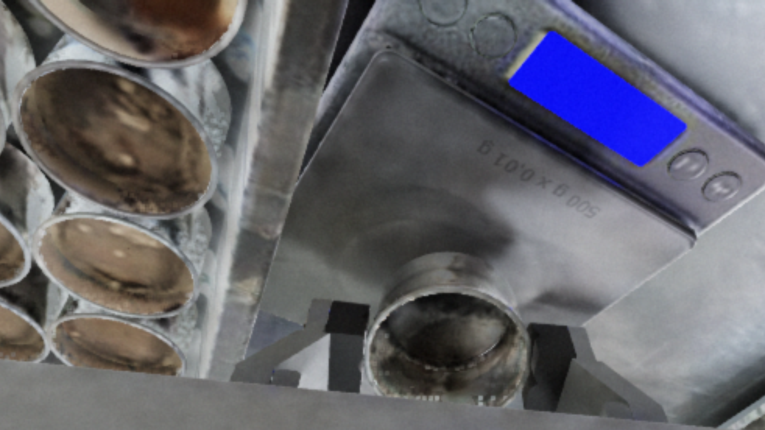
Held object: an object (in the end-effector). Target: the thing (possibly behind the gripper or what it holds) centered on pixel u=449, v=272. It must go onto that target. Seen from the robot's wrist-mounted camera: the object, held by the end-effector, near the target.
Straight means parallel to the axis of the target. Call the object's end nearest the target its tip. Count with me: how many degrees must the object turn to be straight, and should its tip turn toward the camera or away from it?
20 degrees, toward the camera.

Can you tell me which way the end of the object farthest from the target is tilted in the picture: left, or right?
Right

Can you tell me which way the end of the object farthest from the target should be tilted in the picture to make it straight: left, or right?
Left
